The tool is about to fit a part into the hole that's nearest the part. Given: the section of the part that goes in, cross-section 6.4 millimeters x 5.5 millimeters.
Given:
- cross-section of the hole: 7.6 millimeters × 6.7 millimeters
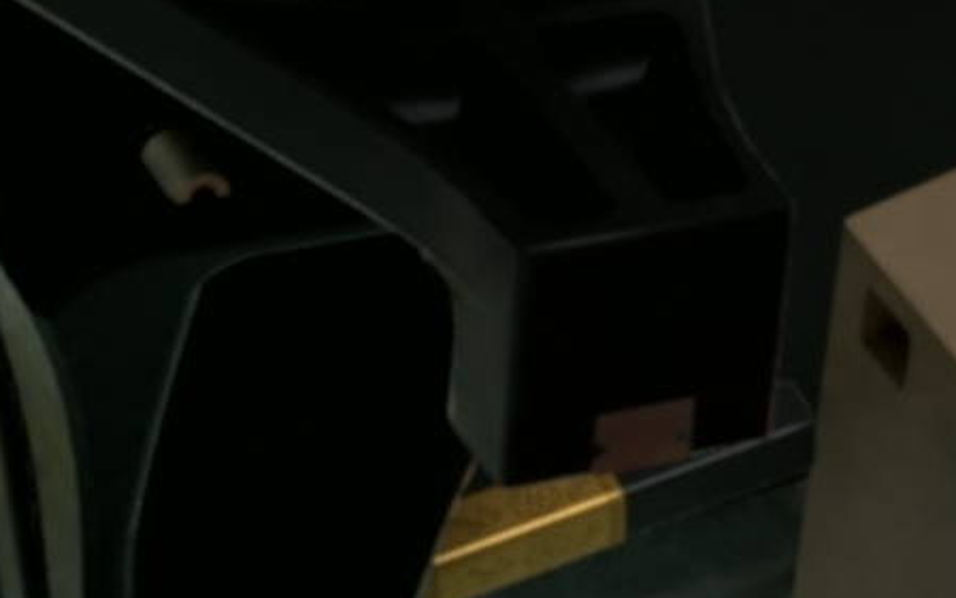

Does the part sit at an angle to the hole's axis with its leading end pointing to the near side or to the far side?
Near side

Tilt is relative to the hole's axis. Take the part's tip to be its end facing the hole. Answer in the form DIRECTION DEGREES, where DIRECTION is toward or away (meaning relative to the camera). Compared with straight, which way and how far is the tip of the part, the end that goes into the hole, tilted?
toward 6

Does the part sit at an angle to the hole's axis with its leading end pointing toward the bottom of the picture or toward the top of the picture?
Down

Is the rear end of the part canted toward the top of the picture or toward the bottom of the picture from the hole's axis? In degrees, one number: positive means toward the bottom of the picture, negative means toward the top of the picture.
-4

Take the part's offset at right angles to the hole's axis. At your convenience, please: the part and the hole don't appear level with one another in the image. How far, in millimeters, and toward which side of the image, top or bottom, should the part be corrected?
Toward the top, 3.6 mm

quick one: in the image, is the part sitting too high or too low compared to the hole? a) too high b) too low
b

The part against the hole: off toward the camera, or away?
away

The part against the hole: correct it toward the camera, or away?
toward the camera
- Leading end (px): (805, 421)
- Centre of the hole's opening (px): (885, 338)
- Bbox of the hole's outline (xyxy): [858, 281, 912, 394]
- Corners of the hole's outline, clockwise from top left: (867, 281), (912, 336), (903, 394), (858, 340)
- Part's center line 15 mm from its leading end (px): (642, 482)
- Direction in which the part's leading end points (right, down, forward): [0.89, -0.34, 0.31]
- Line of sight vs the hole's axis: 65°
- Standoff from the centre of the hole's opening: 8.0 mm
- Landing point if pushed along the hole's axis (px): (886, 385)
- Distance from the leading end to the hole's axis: 5.2 mm
